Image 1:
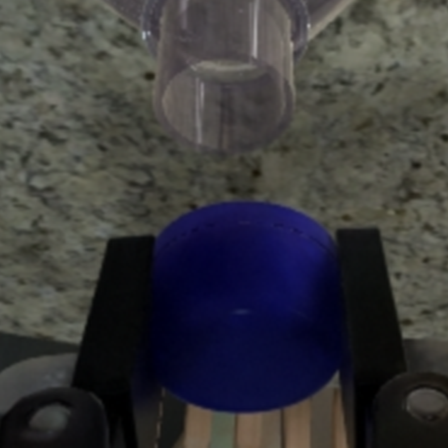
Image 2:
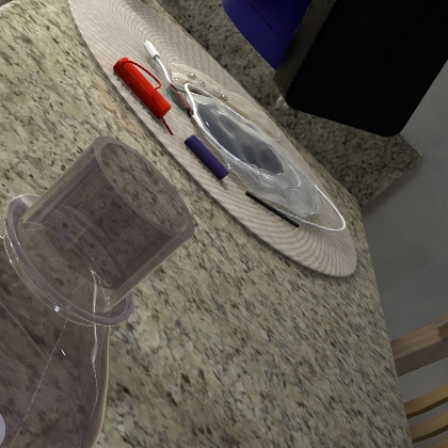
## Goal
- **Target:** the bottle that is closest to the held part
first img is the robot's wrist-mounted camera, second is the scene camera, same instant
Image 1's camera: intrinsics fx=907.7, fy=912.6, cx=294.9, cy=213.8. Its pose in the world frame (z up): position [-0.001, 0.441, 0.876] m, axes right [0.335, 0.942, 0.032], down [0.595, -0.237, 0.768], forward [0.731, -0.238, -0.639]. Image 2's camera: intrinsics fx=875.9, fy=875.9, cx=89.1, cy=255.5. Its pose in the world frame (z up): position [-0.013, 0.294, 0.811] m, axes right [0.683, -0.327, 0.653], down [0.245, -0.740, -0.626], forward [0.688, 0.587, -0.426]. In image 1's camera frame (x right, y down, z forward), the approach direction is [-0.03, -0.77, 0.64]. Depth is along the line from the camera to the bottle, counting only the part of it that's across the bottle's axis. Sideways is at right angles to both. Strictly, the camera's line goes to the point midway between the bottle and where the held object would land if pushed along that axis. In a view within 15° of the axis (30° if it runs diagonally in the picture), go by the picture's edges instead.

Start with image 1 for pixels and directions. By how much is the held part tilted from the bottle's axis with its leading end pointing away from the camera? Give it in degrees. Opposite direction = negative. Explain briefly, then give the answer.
Leading end at [244, 263]
10 mm back along its center line: [244, 315]
If it were straight, that would be at [244, 316]
The difference has a component of 0.9 px nearer to the camera
At about 3.7 px/mm, that's 0.9 / 3.7 = 0.2 mm
Its back end leans asin(0.2 / 10) = 1° that way, so its leading end points further from the camera
Answer: 1
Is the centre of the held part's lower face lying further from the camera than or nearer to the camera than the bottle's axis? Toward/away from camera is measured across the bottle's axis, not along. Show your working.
Image 1: leading end at [244, 263], bottle at [224, 106]
Image 2: leading end at [283, 59], bottle at [145, 186]
Let g be the gap along the axis, d the offset away from image 1's camera, and s the offset to the right in image 1
s ≈ 3.8 mm
In image 1 it looks 24.4 mm out along the axis: 0.69 g + 0.73 d - 0.01 s = 24.4
In image 2 it looks 0.8 mm across the axis (down is positive): 0.9 d - 0.43 s = 0.8
Solving: g = 32.6 mm, d = 2.7 mm
Answer: Further
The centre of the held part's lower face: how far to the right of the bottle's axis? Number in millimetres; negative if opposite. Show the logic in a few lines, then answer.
Leading end at [244, 263], bottle at [224, 106]
Gap along the axis ≈ 32.6 mm
Pushed straight on, it lands at [245, 117]
Its miss has a component of 21.4 px to the right
Scale that way ≈ 5.58 px/mm
Offset = 21.4 / 5.58 = 3.8 mm
Answer: 3.8
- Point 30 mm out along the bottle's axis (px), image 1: [220, 239]
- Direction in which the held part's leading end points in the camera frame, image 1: [-0.04, -0.75, 0.66]
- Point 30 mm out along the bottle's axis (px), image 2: [265, 69]
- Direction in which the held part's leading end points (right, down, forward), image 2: [-0.64, 0.64, 0.43]
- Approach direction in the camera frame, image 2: [-0.65, 0.63, 0.43]
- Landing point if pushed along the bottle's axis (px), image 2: [153, 183]
